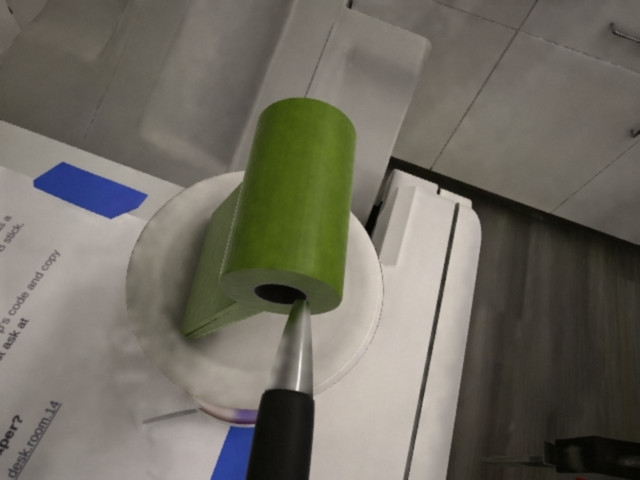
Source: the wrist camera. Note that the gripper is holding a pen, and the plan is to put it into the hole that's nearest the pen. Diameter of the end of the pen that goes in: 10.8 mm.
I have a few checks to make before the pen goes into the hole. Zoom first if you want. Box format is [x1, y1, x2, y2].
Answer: [180, 220, 440, 480]
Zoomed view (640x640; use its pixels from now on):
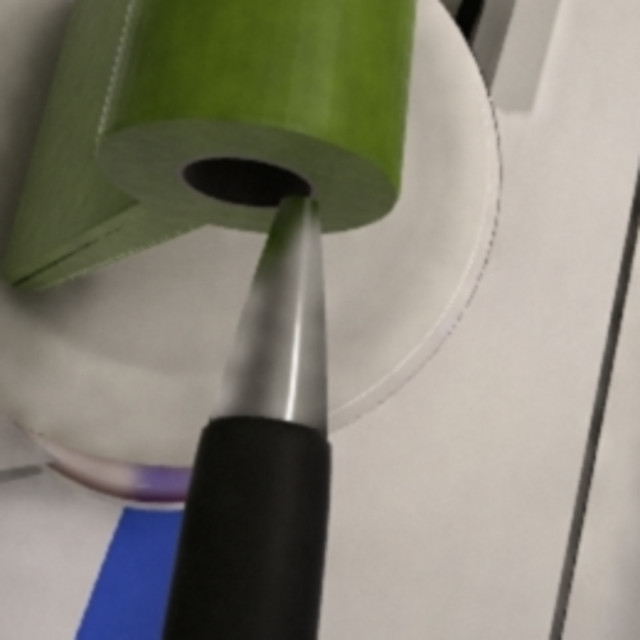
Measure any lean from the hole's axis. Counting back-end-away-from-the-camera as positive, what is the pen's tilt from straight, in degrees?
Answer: -4.2 degrees
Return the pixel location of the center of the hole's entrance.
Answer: [247, 183]
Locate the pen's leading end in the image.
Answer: [299, 204]
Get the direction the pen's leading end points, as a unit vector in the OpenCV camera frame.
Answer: [0.10, -0.83, 0.54]
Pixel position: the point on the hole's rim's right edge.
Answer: [311, 193]
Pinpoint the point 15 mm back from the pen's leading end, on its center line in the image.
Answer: [275, 380]
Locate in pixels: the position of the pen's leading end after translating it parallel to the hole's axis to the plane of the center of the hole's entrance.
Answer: [304, 173]
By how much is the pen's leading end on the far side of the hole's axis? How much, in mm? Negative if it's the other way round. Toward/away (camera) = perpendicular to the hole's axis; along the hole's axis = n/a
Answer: -4.6
